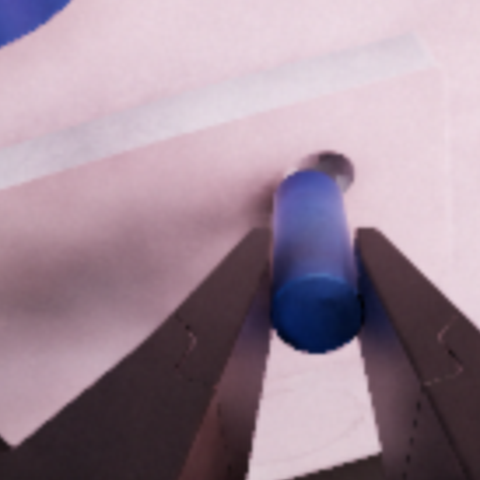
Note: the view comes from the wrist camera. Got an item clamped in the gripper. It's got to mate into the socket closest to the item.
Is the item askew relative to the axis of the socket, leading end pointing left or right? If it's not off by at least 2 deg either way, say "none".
Right
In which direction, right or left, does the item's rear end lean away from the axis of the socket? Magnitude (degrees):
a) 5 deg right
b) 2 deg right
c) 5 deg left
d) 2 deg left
c
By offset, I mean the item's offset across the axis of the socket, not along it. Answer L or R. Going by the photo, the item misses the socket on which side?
L
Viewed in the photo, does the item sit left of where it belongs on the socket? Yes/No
Yes
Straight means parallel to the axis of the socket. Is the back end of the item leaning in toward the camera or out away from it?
toward
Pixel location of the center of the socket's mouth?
(319, 179)
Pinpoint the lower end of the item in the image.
(308, 201)
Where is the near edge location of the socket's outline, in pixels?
(311, 154)
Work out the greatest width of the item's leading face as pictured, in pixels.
70 px
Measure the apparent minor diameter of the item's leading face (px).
64 px
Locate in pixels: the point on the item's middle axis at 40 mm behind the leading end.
(315, 289)
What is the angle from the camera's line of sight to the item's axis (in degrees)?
23 deg
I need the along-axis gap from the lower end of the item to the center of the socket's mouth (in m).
0.0058 m
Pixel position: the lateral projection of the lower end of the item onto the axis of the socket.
(325, 197)
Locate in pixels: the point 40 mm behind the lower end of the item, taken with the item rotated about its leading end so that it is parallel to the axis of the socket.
(357, 348)
